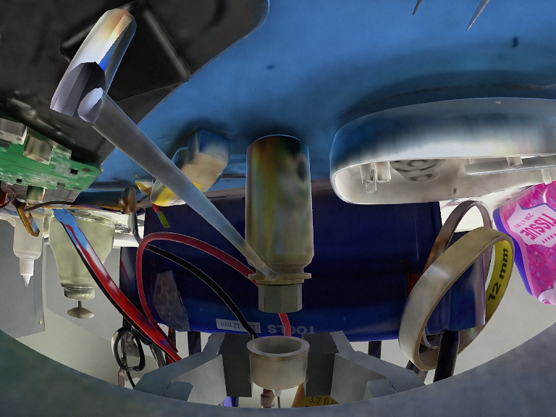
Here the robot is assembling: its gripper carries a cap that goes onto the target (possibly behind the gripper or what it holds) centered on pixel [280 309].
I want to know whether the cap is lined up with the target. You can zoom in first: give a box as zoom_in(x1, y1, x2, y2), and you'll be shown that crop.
zoom_in(190, 247, 360, 417)
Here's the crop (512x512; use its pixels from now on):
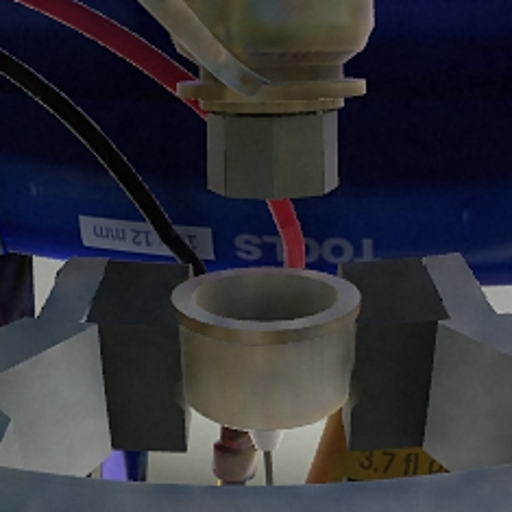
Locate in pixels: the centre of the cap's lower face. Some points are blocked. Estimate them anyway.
(265, 295)
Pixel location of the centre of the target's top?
(273, 187)
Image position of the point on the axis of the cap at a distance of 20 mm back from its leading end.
(266, 451)
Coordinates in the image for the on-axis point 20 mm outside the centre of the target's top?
(276, 357)
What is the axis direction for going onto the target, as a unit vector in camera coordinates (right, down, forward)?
[-0.02, -0.97, 0.22]
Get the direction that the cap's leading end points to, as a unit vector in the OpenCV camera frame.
[0.00, -0.98, 0.19]
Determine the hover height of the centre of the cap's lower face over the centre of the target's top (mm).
11 mm
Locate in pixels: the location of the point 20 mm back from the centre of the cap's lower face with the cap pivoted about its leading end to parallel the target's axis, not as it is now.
(268, 454)
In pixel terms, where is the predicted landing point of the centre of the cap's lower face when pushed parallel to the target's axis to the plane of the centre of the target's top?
(263, 192)
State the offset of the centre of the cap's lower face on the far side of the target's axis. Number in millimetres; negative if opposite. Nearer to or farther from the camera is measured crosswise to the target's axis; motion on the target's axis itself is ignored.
-3
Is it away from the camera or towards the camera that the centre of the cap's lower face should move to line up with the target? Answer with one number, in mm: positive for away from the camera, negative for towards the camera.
3
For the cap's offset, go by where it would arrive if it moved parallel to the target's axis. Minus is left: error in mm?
-1 mm
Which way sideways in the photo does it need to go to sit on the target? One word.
right
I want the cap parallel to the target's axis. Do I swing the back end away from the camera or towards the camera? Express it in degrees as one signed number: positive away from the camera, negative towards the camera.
-1.9
